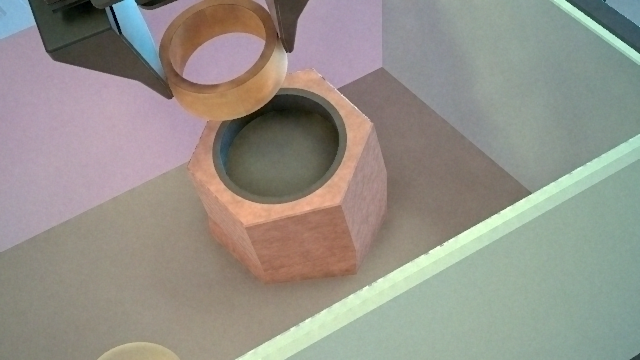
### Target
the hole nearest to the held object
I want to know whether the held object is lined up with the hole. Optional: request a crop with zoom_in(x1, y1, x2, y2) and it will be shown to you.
zoom_in(70, 0, 390, 320)
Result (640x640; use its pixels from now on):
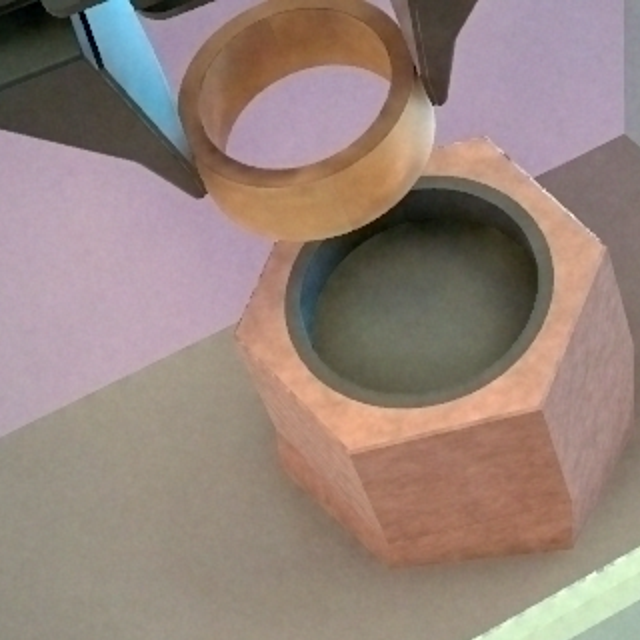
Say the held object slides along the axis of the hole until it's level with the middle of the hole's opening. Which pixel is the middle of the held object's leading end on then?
(352, 229)
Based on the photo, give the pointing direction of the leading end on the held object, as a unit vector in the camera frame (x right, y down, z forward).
[0.21, 0.53, 0.82]
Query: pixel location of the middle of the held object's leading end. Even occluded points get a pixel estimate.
(318, 143)
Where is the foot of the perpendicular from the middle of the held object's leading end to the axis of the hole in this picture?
(387, 204)
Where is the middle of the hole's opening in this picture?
(418, 289)
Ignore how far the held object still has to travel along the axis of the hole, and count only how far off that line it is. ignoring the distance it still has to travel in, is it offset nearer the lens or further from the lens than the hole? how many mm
further from the lens, 16.9 mm
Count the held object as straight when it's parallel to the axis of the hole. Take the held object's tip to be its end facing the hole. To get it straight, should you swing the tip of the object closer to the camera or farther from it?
farther
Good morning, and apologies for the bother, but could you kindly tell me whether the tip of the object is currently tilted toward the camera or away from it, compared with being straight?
Toward
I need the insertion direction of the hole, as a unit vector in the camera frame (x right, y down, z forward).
[0.17, 0.51, 0.84]
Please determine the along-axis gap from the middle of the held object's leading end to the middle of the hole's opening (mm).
27.0
